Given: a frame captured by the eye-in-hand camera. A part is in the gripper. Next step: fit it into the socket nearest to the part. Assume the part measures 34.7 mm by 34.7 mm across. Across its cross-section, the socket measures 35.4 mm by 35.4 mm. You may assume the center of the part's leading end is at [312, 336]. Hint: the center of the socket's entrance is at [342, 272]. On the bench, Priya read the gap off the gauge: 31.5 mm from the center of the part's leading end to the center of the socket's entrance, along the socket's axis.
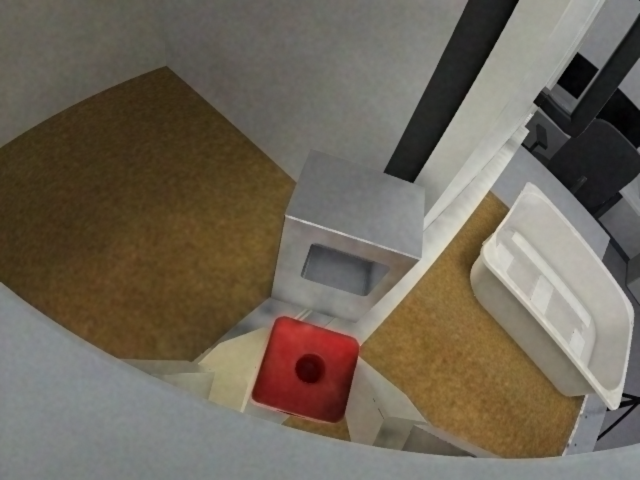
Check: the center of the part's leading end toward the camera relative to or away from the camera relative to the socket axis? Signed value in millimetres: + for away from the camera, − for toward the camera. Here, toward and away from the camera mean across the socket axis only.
+4

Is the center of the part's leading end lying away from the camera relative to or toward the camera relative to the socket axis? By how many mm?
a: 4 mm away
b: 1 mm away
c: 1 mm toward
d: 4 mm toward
a

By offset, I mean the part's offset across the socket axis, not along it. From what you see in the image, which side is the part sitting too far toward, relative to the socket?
The left

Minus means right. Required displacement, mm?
-6 mm

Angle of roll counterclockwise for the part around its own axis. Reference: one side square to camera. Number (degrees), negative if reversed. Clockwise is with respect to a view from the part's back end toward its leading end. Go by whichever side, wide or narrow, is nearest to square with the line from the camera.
-8.4

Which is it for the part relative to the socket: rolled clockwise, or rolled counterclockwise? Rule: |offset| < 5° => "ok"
ok

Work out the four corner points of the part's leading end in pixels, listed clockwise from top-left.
[279, 311], [362, 338], [337, 354], [270, 333]

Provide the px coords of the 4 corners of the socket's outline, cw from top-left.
[312, 241], [392, 267], [365, 297], [299, 277]

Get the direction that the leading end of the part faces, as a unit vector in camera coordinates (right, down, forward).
[0.24, -0.80, 0.55]

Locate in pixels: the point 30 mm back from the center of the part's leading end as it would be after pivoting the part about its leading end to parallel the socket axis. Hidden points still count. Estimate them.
[294, 403]

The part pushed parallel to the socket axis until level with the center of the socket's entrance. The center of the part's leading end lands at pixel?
[328, 273]
